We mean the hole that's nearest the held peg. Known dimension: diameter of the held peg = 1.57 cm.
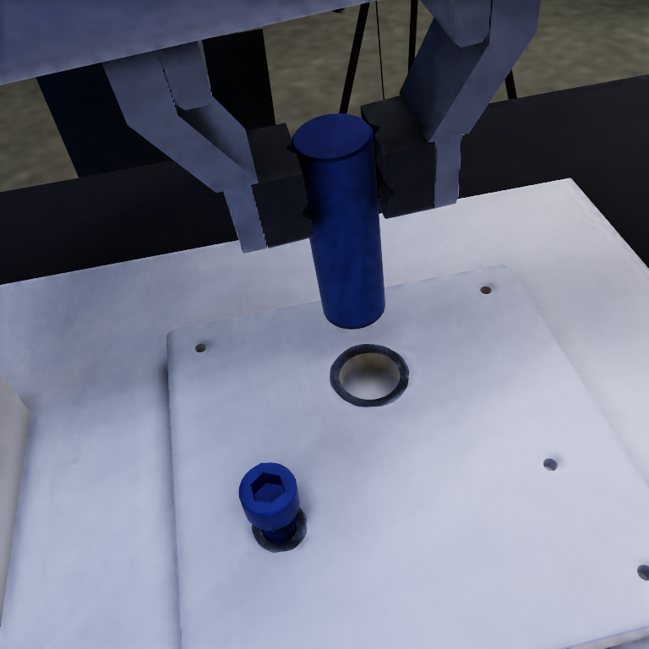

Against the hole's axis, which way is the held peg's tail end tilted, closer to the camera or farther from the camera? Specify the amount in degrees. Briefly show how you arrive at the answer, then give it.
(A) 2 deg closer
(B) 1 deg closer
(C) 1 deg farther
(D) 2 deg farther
If it were straight, the held peg would be seen about 44° from end-on
It's seen about 42° from end-on
Its tail end leans 44 - 42 = 2° closer to the camera, so its leading end points farther from the camera
So: A
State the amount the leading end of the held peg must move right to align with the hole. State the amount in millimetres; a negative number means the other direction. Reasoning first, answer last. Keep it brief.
Leading end at (354, 306), hole at (369, 374)
Gap along the axis ≈ 27.3 mm
Pushed straight in, it lands at (357, 373)
Its miss has a component of 12.1 px left
Scale that way ≈ 3.54 px/mm
Offset = 12.1 / 3.54 = 3.4 mm
So: 3.4
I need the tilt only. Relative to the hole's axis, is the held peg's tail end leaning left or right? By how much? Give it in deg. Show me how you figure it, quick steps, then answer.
Leading end at (354, 306)
30 mm back along its center line: (341, 213)
If it were straight, that would be at (349, 209)
The difference has a component of 7.6 px left
At about 4.68 px/mm, that's 7.6 / 4.68 = 1.6 mm
Its tail end leans asin(1.6 / 30) = 3° that way, so its leading end points right
So: left, 3 deg
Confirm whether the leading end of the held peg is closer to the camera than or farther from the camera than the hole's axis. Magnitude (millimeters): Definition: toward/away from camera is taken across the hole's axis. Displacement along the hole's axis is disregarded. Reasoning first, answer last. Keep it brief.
Leading end at (354, 306), hole at (369, 374)
Gap along the axis ≈ 27.3 mm
Pushed straight in, it lands at (357, 373)
Its miss has a component of 1.9 px farther from the camera
Scale that way ≈ 2.81 px/mm
Offset = 1.9 / 2.81 = 0.7 mm
So: farther, 0.7 mm
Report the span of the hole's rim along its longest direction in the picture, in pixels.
61 px
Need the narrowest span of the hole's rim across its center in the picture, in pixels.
48 px
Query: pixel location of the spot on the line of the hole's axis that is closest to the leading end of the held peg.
(367, 307)
